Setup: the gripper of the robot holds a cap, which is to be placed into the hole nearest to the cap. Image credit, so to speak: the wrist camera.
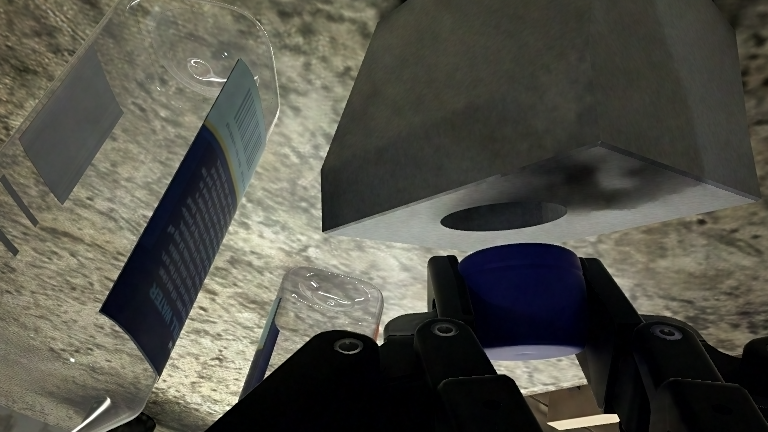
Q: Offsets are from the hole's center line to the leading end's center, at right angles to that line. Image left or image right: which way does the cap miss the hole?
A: Image right
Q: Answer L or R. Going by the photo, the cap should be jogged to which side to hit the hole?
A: L
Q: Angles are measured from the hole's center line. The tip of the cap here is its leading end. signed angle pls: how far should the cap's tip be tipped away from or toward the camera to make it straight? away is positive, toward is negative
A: -7°
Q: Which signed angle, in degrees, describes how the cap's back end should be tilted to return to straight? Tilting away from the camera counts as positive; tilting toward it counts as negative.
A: +7°
